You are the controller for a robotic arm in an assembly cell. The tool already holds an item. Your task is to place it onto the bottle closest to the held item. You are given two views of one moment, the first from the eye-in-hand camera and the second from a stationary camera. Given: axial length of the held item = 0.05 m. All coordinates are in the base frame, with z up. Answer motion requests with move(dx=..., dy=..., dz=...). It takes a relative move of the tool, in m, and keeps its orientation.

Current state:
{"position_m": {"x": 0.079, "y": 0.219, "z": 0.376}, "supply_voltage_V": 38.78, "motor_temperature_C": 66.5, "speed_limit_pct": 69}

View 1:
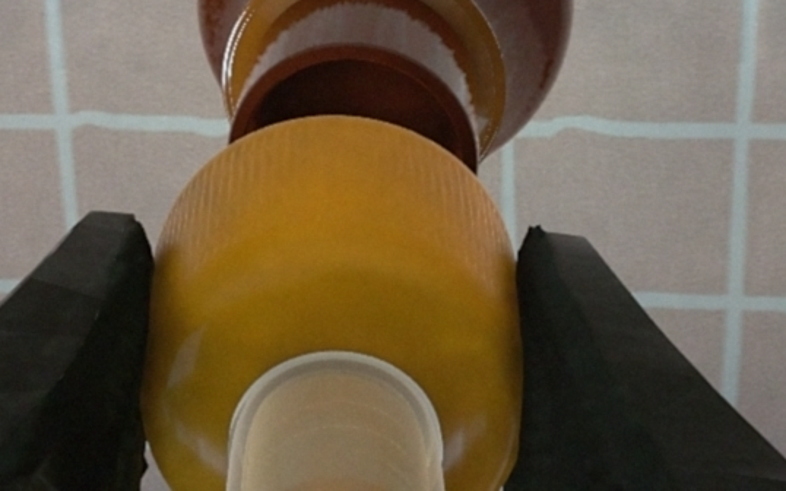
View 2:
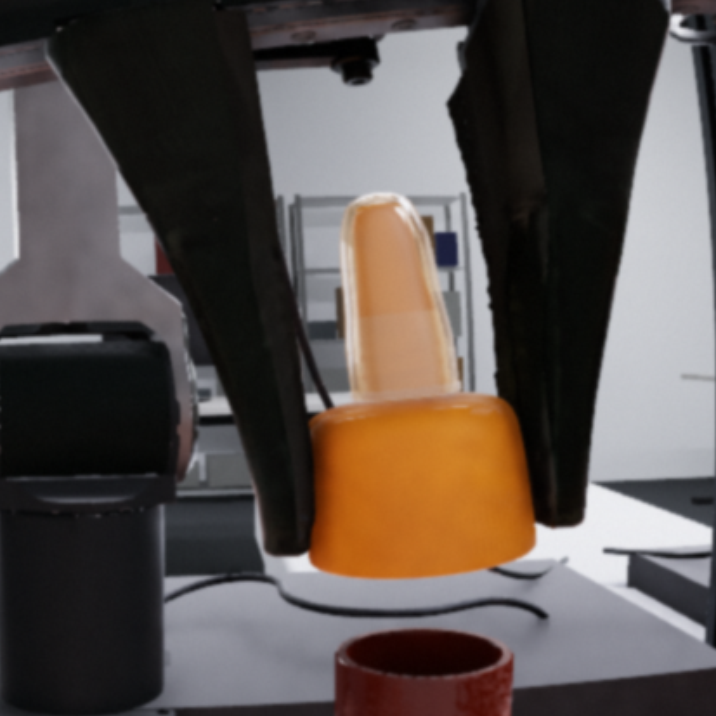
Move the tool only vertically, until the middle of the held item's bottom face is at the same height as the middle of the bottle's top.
move(dx=0.000, dy=0.000, dz=-0.013)
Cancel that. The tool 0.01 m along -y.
move(dx=0.000, dy=-0.010, dz=0.000)
